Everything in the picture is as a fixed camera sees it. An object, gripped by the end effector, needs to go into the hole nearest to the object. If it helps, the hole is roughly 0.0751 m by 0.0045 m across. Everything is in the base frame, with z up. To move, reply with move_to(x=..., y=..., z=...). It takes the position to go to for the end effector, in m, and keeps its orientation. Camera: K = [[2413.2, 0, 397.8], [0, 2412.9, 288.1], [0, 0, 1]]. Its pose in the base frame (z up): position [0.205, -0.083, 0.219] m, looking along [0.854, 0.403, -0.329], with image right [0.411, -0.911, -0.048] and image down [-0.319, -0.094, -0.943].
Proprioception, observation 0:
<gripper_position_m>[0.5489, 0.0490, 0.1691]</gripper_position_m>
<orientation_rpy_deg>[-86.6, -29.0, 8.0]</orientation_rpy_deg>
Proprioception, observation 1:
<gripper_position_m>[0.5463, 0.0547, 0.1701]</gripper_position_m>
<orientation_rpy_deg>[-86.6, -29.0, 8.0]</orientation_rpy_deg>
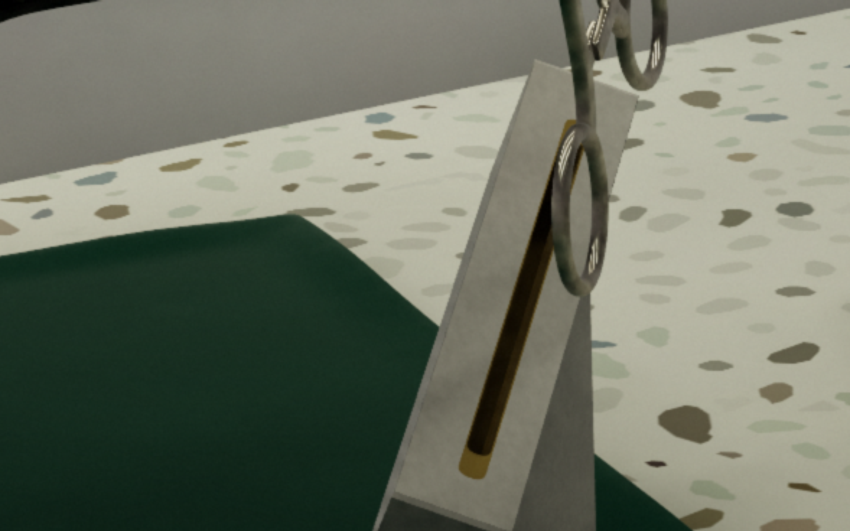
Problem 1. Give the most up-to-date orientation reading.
[-86.6, -29.0, 8.0]

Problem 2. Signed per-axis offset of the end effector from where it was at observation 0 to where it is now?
[-0.0026, 0.0057, 0.0010]

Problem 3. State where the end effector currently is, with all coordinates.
[0.5463, 0.0547, 0.1701]

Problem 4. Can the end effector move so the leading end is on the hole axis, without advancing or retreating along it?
move_to(x=0.5441, y=0.0611, z=0.1726)
